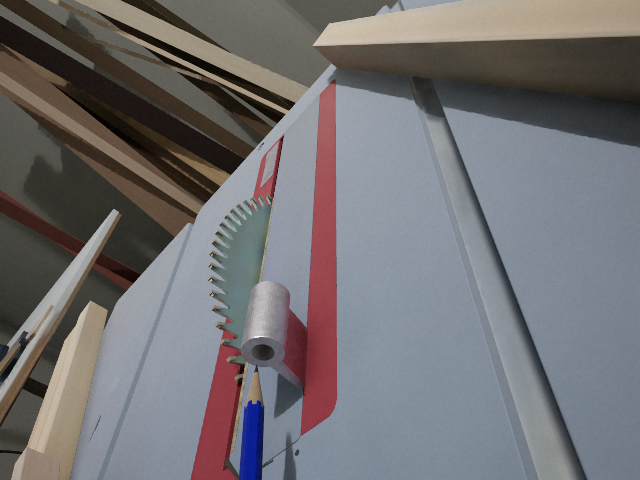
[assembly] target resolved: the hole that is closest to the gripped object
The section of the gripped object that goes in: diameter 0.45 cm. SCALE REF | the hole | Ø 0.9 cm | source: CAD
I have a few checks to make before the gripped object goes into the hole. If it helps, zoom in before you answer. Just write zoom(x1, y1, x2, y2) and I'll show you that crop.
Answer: zoom(180, 310, 320, 450)
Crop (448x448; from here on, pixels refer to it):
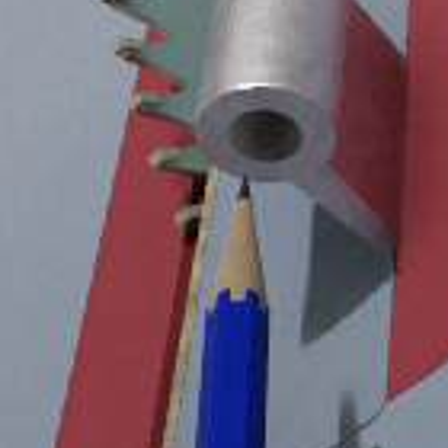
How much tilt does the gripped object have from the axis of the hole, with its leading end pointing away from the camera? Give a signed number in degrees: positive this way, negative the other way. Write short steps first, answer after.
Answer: If it were straight, the gripped object would be seen about 49° from end-on
It's seen about 43° from end-on
Its tail end leans 49 - 43 = 6° toward the camera, so its leading end points away from the camera
Answer: 6
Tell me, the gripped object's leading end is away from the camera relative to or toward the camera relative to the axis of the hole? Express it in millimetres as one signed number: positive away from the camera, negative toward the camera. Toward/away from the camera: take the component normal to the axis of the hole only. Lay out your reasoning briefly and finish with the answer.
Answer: Leading end at (245, 175), hole at (265, 136)
Gap along the axis ≈ 10.1 mm
Pushed straight in, it lands at (254, 110)
Its miss has a component of 24.4 px toward the camera
Scale that way ≈ 5.82 px/mm
Offset = 24.4 / 5.82 = 4.2 mm
Answer: -4.2
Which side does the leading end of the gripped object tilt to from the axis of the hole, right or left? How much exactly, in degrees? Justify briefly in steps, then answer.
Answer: Leading end at (245, 175)
30 mm back along its center line: (233, 388)
If it were straight, that would be at (213, 405)
The difference has a component of 17.7 px right
At about 10.06 px/mm, that's 17.7 / 10.06 = 1.8 mm
Its tail end leans asin(1.8 / 30) = 3° that way, so its leading end points left
Answer: 3 deg left
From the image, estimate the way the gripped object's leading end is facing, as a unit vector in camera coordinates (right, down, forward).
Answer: [-0.06, -0.51, 0.86]
